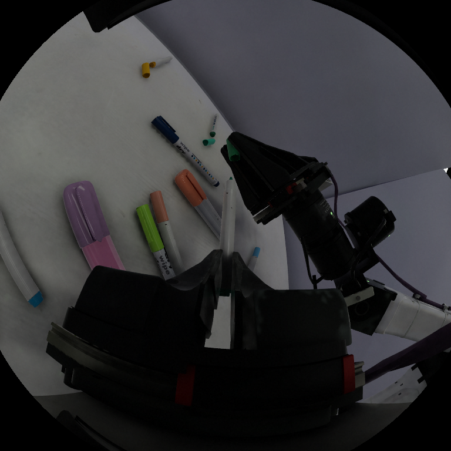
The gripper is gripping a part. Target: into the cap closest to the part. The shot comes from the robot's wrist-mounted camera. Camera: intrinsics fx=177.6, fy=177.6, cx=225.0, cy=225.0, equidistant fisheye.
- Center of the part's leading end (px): [231, 177]
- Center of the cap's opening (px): [234, 158]
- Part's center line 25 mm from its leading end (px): [229, 198]
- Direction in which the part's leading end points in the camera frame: [0.06, -0.93, 0.37]
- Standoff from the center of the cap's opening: 22.9 mm
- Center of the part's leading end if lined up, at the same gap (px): [238, 174]
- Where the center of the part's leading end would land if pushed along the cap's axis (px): [228, 160]

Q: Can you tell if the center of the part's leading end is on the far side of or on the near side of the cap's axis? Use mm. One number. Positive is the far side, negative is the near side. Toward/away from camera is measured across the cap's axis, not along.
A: 2.0
